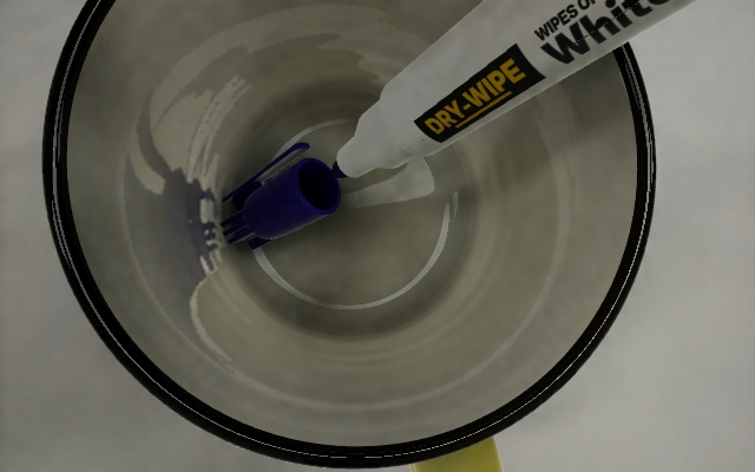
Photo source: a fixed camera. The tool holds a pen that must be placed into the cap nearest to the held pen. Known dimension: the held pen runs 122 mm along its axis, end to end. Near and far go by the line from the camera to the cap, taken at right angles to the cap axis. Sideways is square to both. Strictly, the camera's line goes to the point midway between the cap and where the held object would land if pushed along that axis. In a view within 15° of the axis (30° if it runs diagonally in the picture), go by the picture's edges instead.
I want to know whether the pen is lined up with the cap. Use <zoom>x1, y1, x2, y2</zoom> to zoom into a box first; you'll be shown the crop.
<zoom>200, 50, 430, 280</zoom>
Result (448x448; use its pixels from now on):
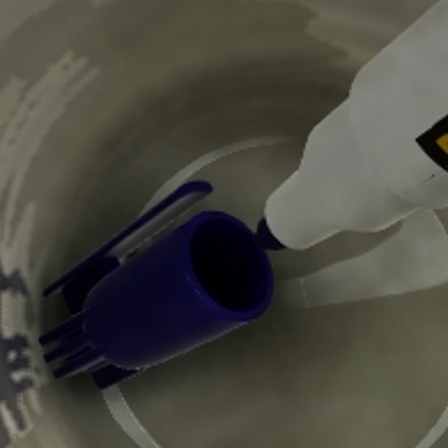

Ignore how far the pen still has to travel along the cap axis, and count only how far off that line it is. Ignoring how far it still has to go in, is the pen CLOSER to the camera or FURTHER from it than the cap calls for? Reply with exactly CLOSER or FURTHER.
CLOSER

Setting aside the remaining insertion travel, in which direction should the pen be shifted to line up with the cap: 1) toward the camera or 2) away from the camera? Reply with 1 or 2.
2

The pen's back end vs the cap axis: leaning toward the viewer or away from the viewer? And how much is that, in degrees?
10.4° toward

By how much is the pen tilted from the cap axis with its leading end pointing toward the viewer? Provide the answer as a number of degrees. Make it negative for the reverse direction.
-10.4

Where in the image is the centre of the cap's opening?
[230, 264]

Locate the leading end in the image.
[258, 243]

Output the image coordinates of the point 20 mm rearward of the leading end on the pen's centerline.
[359, 172]

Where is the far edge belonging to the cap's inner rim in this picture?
[259, 248]

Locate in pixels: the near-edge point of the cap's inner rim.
[199, 282]

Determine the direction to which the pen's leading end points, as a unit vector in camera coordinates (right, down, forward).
[-0.59, 0.25, 0.77]

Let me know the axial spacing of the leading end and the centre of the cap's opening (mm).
10.7

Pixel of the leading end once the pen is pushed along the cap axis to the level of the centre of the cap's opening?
[204, 274]

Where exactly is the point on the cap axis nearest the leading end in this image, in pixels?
[284, 234]
